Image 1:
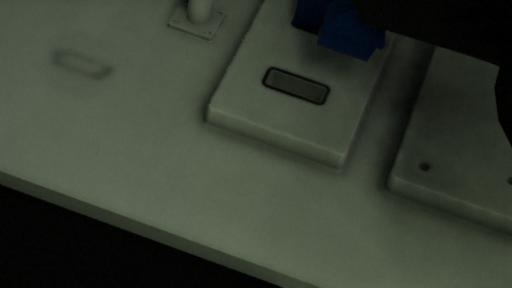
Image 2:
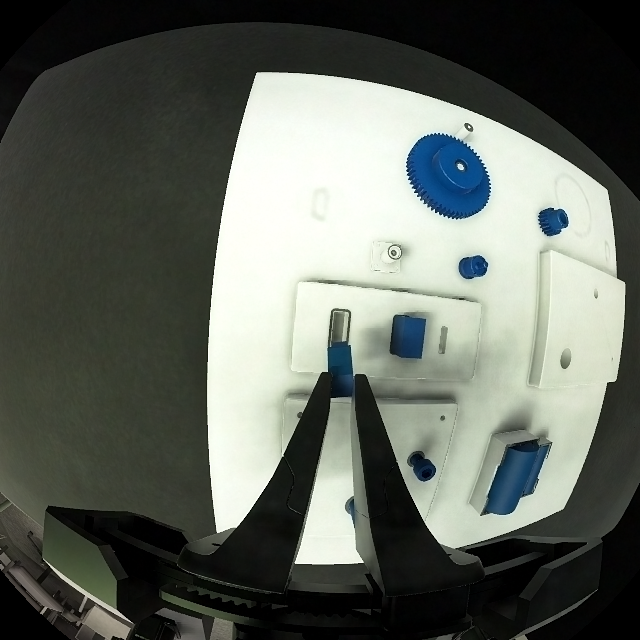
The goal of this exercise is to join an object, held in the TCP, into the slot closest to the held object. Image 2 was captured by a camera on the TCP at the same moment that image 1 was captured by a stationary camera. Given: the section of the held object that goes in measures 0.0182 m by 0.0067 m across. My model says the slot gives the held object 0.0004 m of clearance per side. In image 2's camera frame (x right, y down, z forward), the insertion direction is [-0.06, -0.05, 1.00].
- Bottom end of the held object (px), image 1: [342, 45]
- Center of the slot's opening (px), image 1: [296, 85]
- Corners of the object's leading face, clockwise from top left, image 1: [318, 29], [368, 46], [366, 62], [316, 44]
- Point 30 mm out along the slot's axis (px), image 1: [313, 20]
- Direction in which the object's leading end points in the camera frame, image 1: [-0.33, 0.53, 0.78]
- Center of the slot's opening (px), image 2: [339, 330]
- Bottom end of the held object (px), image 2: [341, 360]
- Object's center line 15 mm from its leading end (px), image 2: [341, 374]
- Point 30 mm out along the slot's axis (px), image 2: [348, 335]
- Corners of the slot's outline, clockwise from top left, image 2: [334, 311], [347, 312], [344, 348], [330, 347]
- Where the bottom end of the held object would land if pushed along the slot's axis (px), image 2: [335, 351]
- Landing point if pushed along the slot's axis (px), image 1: [327, 99]
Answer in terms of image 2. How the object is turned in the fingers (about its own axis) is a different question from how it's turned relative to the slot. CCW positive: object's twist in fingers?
+10°
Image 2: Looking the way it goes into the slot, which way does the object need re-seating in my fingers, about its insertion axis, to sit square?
Clockwise
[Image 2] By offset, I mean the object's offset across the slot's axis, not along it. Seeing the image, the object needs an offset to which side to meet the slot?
The right
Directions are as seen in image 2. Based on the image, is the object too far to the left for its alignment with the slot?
Yes
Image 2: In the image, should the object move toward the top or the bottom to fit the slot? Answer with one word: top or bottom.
top
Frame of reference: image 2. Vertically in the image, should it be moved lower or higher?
Higher
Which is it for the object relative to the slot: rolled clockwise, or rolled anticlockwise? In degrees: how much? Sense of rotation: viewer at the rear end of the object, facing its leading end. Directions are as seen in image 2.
12° anticlockwise
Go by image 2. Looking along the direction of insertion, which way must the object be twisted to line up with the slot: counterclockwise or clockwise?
clockwise
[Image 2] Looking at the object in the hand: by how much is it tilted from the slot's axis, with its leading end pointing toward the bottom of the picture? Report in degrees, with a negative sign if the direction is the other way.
-12
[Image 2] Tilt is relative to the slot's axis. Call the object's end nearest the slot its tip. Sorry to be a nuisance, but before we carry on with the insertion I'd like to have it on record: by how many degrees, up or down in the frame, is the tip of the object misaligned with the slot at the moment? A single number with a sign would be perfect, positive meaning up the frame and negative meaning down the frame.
+12°
